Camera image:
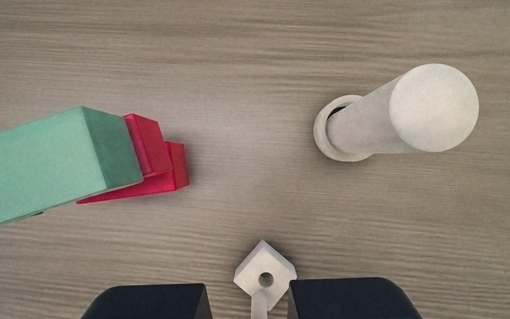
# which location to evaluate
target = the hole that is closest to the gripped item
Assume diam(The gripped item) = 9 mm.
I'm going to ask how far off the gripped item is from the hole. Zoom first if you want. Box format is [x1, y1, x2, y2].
[220, 219, 320, 319]
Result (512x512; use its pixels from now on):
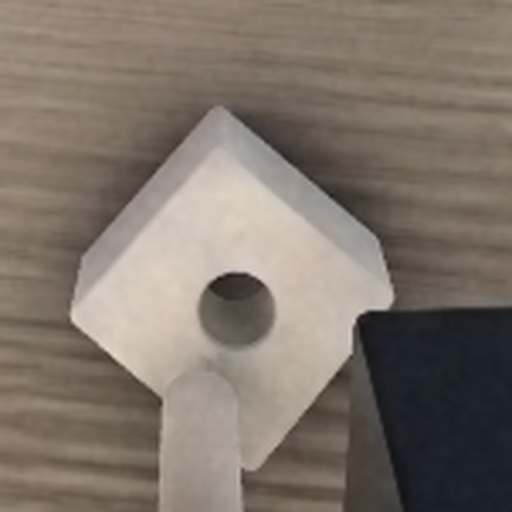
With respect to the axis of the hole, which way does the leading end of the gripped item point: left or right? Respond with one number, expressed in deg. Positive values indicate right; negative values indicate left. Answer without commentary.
-1
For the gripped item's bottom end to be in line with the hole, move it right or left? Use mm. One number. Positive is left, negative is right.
-5
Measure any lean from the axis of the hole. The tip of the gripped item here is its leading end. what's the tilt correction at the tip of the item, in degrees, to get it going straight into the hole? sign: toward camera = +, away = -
-5°
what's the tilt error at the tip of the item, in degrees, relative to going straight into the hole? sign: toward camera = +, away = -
+5°
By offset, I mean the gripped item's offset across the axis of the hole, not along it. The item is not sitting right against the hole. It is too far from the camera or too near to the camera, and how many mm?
Too far from the camera, by 9 mm.
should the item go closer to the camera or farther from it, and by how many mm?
closer to the camera, 9 mm
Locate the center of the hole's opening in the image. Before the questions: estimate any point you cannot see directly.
(236, 312)
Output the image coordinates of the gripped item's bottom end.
(199, 402)
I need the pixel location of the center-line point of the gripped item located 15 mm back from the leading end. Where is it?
(200, 490)
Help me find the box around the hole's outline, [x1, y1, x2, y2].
[198, 274, 275, 350]
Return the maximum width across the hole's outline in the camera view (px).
78 px
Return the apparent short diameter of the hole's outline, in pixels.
76 px
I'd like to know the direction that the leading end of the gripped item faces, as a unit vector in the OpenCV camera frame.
[0.01, -0.10, 0.99]
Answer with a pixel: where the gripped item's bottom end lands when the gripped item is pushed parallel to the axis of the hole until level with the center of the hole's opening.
(199, 388)
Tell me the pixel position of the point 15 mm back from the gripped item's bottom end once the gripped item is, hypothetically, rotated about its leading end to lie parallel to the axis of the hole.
(198, 478)
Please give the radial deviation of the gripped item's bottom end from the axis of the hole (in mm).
10 mm
